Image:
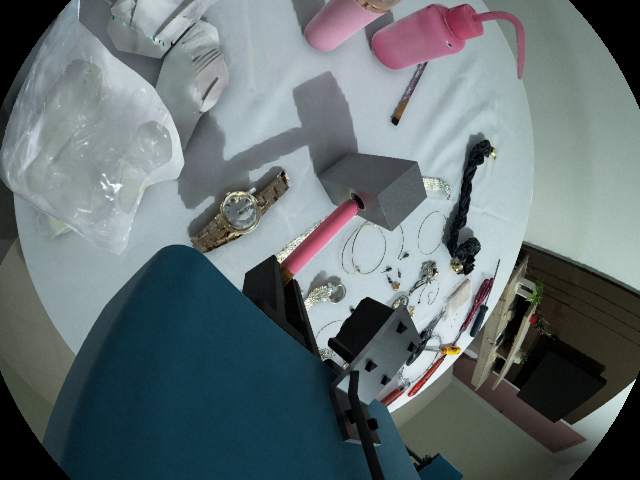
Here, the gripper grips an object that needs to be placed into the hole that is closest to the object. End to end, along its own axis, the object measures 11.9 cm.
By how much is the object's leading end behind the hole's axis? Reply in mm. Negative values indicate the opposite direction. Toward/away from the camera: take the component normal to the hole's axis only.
-0.2
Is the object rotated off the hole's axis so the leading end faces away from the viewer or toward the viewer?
away
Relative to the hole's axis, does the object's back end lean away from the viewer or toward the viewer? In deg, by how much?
toward, 7.6 degrees
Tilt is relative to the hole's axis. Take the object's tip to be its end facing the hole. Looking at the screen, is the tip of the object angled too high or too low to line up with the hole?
Too high
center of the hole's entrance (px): (357, 201)
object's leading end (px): (355, 202)
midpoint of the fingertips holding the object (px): (272, 278)
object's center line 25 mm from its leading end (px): (333, 224)
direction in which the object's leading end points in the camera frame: [0.68, -0.68, 0.28]
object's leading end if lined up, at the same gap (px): (355, 202)
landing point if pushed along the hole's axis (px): (357, 200)
